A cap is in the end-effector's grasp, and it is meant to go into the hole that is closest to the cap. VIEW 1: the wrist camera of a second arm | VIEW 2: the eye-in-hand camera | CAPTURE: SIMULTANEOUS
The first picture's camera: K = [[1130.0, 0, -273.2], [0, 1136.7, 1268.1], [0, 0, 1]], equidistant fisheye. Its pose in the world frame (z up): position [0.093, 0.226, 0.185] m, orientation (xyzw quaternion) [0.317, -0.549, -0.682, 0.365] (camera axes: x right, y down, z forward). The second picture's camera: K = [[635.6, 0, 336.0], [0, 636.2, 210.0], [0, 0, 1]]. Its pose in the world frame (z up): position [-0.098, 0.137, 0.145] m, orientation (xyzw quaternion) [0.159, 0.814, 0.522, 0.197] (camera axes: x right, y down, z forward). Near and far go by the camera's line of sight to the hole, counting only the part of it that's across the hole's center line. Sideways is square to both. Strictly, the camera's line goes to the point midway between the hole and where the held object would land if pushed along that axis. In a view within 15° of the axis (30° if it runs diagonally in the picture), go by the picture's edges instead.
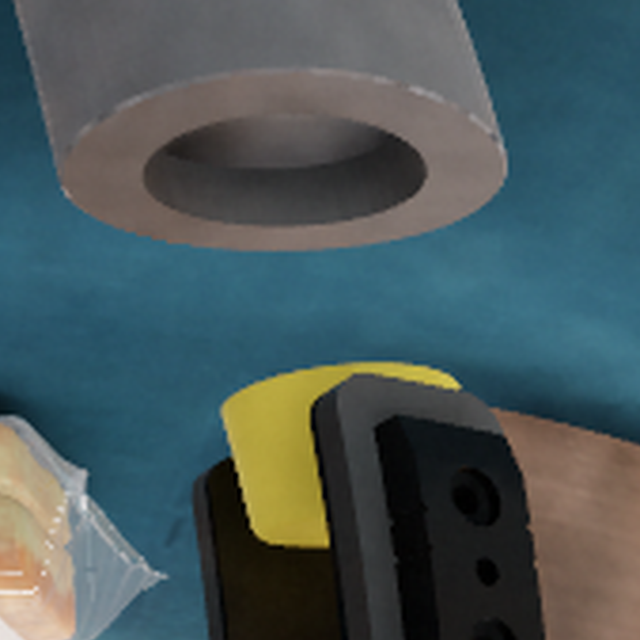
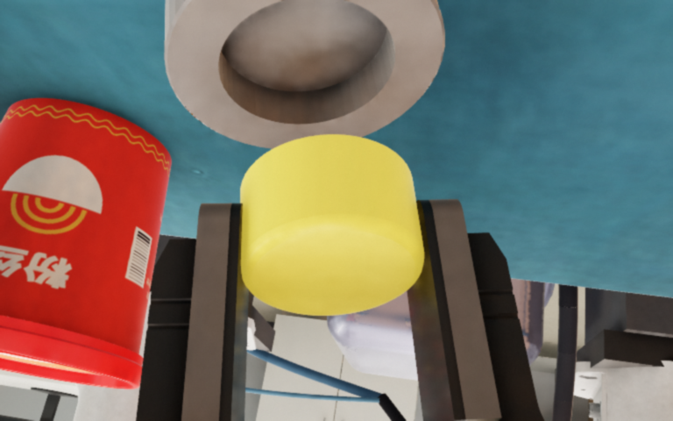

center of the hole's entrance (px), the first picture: (285,175)
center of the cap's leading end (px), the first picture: (340,398)
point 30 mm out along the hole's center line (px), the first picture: (327,381)
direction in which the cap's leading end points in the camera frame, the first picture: [-0.22, -0.90, -0.39]
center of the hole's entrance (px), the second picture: (308,67)
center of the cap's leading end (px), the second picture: (327,192)
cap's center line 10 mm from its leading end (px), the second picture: (330,238)
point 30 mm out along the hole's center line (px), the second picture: (324,188)
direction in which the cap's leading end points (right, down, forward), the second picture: [-0.07, -0.81, 0.59]
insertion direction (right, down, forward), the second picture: [-0.13, -0.85, 0.51]
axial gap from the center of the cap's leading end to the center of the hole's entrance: 32 mm
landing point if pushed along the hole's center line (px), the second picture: (308,62)
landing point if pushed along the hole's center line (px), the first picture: (295,177)

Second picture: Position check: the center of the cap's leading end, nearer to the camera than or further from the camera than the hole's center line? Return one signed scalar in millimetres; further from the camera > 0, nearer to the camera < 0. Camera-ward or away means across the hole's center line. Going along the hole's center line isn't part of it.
-2

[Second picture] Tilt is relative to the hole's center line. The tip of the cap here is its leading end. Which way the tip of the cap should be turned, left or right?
It should be turned to the left.

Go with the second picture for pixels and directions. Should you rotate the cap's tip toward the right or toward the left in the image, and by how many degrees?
Toward the left, 3°

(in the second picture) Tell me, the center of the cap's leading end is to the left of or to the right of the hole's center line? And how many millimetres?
0 mm

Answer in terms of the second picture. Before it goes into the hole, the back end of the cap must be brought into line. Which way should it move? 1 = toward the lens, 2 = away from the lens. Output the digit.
2

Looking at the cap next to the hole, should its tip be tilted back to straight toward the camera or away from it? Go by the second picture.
Its tip should be tilted back toward the camera.

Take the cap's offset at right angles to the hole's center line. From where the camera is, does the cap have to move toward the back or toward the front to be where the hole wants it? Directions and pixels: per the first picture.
front

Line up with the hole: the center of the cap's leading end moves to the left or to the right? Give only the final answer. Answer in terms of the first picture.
left
